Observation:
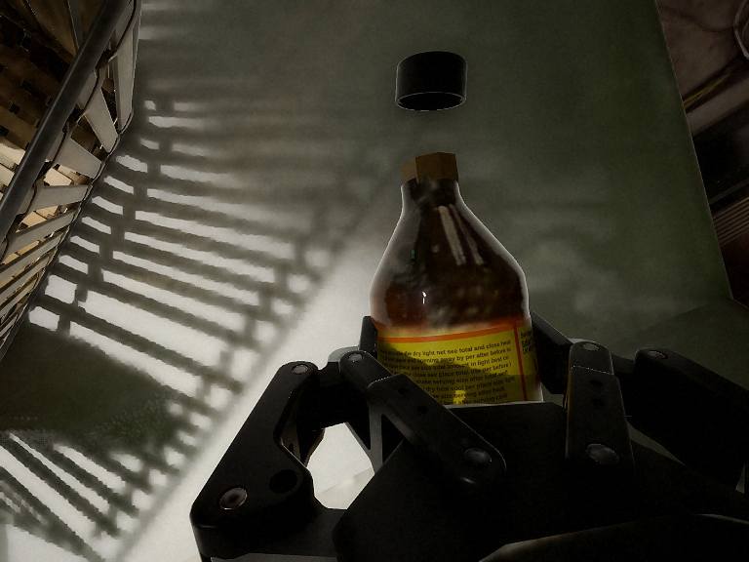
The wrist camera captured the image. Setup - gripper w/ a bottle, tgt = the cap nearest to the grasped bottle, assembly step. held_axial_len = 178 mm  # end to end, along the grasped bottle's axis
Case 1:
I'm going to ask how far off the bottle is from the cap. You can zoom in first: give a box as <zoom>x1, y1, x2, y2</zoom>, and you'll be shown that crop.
<zoom>320, 20, 630, 330</zoom>
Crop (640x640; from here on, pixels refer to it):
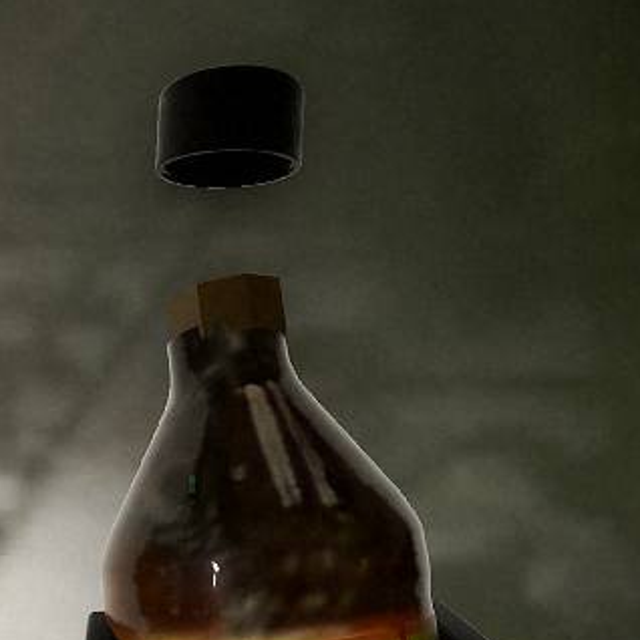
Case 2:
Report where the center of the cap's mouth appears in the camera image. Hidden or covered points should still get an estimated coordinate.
[227, 169]
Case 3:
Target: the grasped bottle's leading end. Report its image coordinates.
[224, 296]
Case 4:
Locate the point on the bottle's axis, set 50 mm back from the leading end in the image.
[256, 517]
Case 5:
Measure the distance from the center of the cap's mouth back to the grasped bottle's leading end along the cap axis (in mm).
25.9 mm
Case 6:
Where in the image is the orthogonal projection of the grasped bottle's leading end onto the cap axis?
[221, 296]
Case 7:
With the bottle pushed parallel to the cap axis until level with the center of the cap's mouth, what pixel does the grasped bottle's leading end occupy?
[230, 170]
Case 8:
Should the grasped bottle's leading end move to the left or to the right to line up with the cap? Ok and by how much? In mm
left, 0.7 mm
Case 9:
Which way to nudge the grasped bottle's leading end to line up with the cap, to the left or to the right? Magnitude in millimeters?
left, 0.7 mm
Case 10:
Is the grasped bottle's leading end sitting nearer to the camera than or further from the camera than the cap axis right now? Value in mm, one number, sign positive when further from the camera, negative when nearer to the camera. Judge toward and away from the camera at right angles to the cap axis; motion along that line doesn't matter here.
+0.4
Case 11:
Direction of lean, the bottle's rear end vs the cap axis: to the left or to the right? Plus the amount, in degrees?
right, 11 degrees
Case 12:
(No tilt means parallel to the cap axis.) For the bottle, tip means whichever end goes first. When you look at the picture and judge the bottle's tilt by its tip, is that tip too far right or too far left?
The tip is too far left.
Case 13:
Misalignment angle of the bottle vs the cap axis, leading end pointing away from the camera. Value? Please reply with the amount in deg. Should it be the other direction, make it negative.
+13
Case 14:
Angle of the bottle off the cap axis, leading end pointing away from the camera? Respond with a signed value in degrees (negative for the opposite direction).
+13
